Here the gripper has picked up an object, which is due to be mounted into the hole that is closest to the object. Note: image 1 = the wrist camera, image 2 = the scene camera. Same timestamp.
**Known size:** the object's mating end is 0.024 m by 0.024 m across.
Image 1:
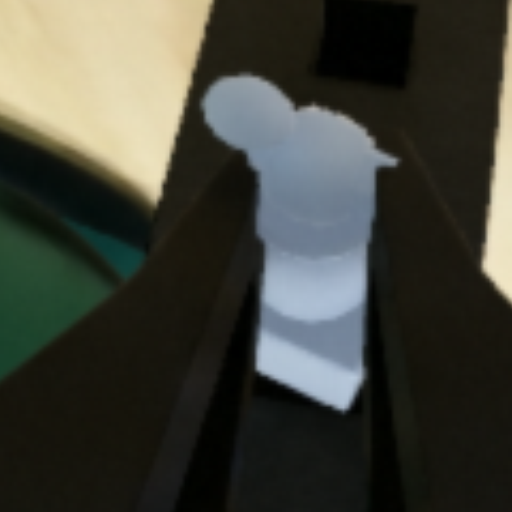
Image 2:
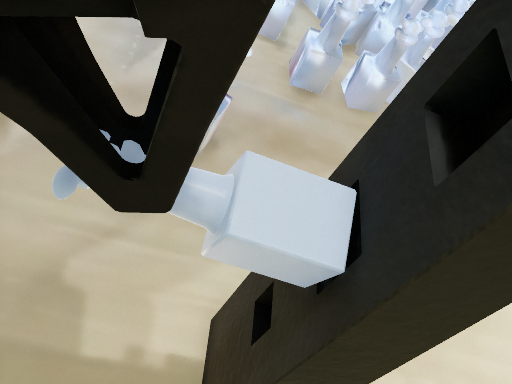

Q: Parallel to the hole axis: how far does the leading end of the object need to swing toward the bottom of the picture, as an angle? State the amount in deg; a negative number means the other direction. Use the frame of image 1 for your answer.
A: 1
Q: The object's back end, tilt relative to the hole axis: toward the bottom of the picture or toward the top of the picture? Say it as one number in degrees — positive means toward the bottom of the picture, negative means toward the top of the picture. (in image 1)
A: 1
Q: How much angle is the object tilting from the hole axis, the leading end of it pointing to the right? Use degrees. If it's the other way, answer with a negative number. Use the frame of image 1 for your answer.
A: -1
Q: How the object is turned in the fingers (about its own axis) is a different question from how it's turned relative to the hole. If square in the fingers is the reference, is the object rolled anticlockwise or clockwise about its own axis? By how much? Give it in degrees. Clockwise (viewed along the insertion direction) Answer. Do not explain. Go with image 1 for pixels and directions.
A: 23 degrees clockwise
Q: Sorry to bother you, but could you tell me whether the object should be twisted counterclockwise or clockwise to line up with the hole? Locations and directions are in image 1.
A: Counterclockwise
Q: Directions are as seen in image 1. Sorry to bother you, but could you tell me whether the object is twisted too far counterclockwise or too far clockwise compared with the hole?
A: Clockwise
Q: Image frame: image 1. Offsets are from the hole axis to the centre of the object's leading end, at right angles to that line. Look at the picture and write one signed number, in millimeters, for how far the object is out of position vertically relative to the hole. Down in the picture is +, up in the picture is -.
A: -2 mm
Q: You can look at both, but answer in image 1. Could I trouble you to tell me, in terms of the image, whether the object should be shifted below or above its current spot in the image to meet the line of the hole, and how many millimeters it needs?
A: Below, 2 mm
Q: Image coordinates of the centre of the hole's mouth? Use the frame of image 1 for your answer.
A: (309, 329)
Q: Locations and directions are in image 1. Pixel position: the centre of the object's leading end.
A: (310, 316)
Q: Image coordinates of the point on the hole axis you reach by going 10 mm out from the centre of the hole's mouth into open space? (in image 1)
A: (308, 314)
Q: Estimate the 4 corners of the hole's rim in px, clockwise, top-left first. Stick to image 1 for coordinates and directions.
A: (248, 245), (398, 269), (374, 416), (216, 389)
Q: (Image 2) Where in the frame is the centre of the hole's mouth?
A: (337, 237)
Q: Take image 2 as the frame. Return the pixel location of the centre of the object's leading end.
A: (331, 240)
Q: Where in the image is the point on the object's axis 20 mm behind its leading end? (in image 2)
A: (266, 219)
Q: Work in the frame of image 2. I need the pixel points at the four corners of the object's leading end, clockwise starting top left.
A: (319, 214), (358, 189), (345, 273), (305, 288)
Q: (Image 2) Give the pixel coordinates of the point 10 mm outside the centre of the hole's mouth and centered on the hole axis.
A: (305, 227)
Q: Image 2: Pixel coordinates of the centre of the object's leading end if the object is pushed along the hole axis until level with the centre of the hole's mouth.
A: (333, 241)
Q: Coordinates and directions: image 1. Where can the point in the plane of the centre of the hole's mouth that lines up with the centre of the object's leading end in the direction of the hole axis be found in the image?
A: (310, 317)
